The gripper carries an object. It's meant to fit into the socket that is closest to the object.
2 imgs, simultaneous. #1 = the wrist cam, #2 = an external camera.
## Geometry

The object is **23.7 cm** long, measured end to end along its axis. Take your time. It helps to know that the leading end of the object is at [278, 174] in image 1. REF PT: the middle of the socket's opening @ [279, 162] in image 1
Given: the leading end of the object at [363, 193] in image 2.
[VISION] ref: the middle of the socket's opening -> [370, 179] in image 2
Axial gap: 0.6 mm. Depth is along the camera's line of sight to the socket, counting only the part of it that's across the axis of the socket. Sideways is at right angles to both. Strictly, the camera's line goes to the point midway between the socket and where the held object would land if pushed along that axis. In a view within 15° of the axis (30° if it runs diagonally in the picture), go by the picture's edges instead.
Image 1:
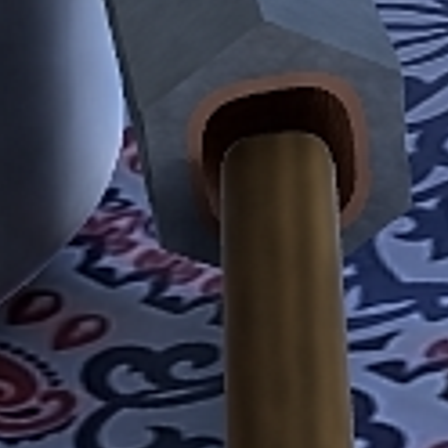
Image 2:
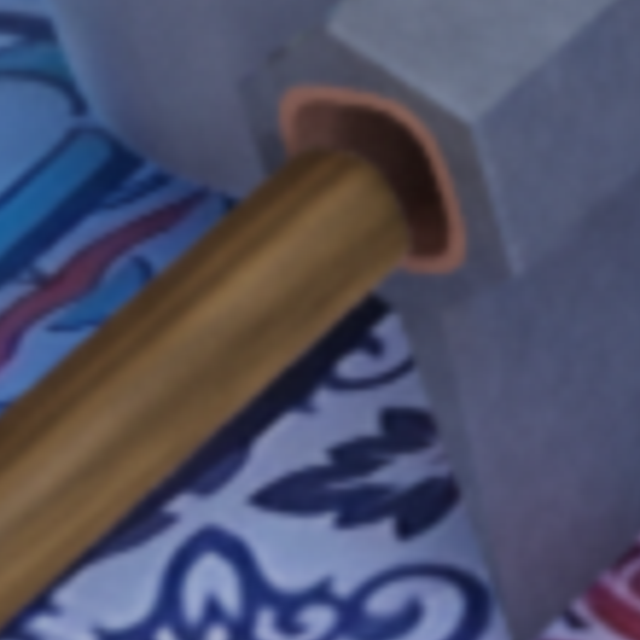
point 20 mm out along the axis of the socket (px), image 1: [329, 320]
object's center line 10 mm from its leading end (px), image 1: [282, 271]
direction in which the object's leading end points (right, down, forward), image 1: [-0.03, -0.75, 0.66]
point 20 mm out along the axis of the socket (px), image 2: [122, 392]
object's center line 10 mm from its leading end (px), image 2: [233, 309]
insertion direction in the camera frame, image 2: [0.70, -0.54, 0.47]
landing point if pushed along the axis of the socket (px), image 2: [370, 187]
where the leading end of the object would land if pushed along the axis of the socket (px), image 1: [277, 170]
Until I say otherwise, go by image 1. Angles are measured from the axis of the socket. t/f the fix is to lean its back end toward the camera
true
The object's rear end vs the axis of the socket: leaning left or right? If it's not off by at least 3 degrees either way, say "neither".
left
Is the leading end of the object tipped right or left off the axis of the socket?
right
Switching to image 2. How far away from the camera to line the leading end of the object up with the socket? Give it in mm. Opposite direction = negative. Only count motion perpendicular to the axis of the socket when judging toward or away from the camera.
-0.5
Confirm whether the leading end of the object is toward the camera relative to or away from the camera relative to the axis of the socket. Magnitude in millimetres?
0.5 mm away
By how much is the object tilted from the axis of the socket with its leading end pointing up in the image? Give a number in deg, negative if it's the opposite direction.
1
